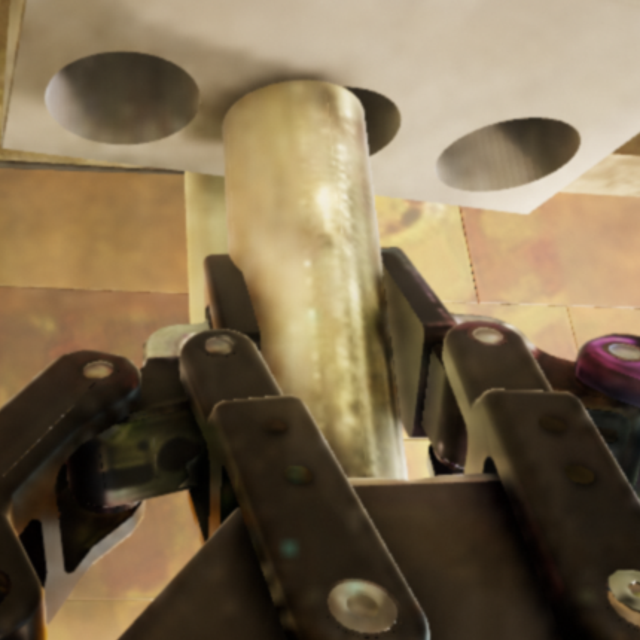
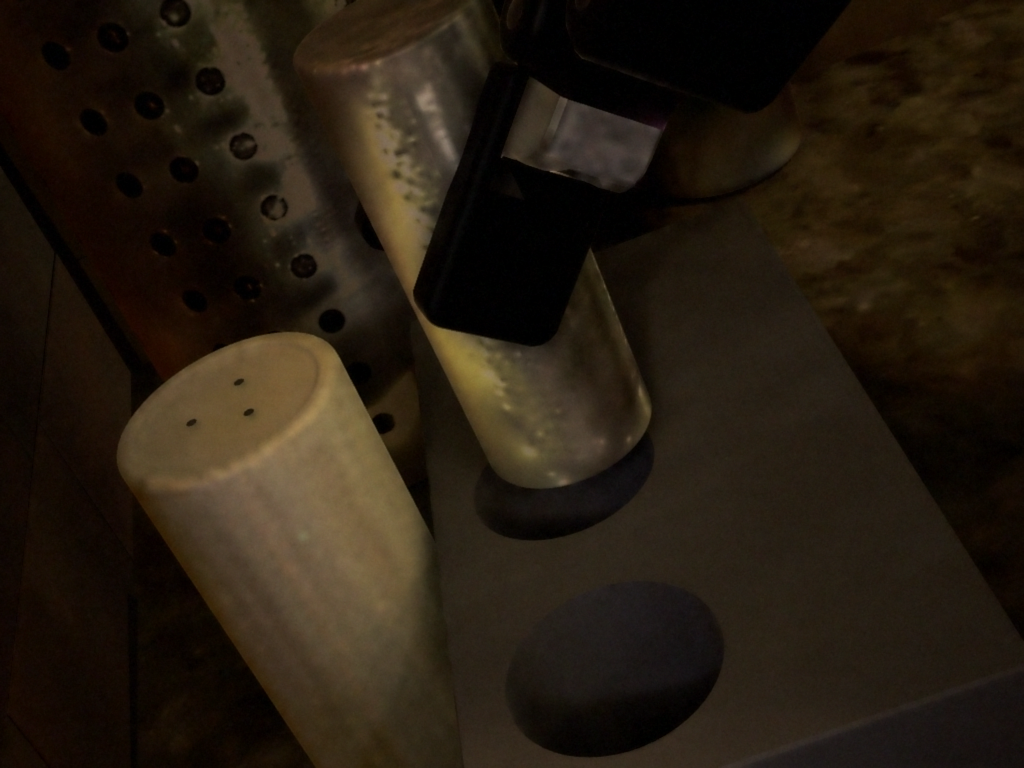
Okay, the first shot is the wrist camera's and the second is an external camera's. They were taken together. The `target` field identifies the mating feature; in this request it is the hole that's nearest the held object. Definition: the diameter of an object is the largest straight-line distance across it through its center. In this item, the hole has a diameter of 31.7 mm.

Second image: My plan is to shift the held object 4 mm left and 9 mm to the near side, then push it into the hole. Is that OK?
Yes. It's already straight, so go ahead.
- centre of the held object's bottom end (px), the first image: (292, 120)
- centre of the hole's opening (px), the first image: (326, 131)
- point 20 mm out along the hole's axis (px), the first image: (335, 211)
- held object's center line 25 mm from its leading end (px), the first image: (301, 226)
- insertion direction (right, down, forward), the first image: [-0.02, -0.92, 0.39]
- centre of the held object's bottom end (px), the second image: (570, 431)
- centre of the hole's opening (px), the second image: (562, 473)
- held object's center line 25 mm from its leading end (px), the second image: (519, 316)
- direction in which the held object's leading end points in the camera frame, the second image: [0.36, 0.77, 0.54]
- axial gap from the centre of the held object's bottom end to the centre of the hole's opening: 1 mm
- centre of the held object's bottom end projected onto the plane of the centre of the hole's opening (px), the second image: (571, 434)
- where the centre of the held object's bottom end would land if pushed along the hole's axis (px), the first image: (291, 117)

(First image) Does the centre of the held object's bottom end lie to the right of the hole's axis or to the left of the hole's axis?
left

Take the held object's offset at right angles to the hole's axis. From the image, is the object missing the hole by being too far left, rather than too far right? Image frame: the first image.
Yes

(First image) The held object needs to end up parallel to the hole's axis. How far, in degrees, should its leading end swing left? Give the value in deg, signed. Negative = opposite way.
0

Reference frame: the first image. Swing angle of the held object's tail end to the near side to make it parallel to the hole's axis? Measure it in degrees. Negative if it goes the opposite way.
+1
